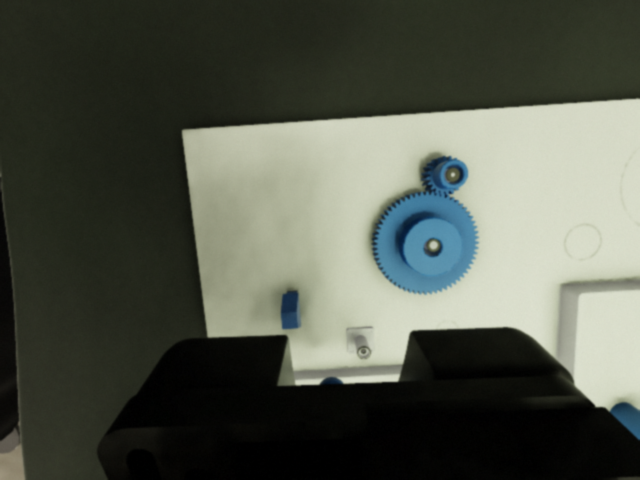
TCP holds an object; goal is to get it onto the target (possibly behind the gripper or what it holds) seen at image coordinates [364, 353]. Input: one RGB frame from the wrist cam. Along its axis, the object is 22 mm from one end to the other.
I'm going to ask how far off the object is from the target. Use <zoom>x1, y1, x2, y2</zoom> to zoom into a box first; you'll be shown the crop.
<zoom>240, 300, 380, 440</zoom>
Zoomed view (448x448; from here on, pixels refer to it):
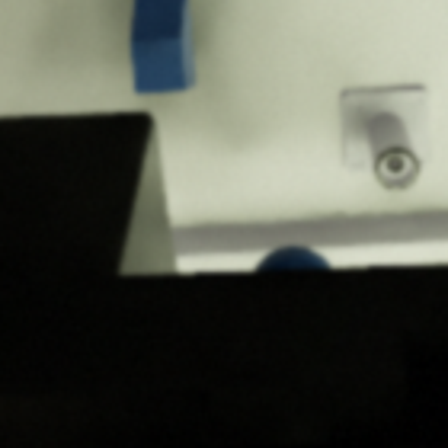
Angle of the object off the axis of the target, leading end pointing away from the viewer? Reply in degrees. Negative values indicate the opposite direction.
5
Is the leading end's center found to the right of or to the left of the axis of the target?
Left
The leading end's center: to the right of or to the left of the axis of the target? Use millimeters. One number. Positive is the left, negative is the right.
21.3
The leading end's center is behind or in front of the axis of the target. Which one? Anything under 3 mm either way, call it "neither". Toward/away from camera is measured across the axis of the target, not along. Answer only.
Behind
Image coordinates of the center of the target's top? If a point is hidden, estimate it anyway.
(397, 170)
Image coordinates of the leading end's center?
(293, 288)
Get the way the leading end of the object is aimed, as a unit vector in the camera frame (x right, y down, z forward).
[-0.01, -0.05, 1.00]
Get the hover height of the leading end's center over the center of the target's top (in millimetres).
23.9 mm
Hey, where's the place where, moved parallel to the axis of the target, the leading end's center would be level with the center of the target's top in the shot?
(288, 205)
